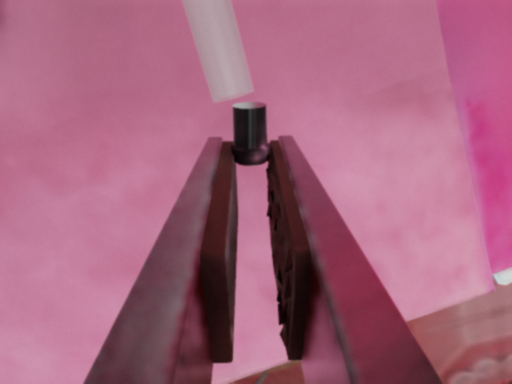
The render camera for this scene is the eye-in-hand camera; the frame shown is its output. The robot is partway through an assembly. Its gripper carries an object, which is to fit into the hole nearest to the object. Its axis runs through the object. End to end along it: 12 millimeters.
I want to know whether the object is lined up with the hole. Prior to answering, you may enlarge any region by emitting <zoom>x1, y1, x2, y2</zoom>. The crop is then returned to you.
<zoom>200, 70, 310, 180</zoom>
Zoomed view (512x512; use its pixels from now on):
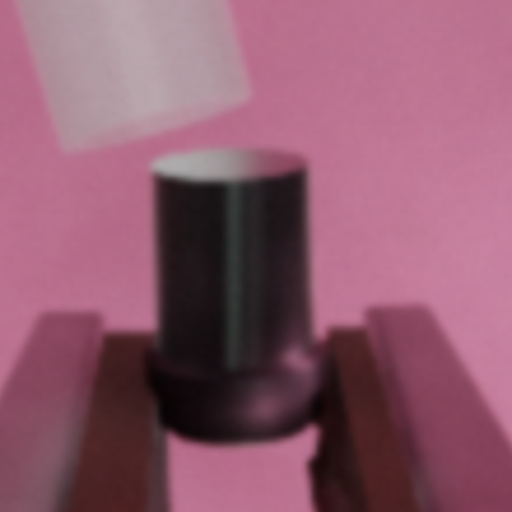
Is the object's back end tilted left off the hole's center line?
yes
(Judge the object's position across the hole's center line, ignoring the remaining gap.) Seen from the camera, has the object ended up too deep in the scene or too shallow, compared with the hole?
Too shallow
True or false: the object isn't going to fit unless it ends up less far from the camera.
False
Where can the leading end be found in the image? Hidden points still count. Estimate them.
[229, 163]
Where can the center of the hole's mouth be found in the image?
[155, 121]
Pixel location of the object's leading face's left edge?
[148, 167]
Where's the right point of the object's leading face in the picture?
[310, 160]
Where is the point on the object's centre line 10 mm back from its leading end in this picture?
[237, 381]
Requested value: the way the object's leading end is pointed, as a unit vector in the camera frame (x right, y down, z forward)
[-0.03, -0.90, -0.44]
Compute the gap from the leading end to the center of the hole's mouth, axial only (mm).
2 mm
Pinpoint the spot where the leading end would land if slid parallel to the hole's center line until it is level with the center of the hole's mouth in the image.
[218, 121]
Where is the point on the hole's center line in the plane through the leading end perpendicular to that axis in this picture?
[166, 159]
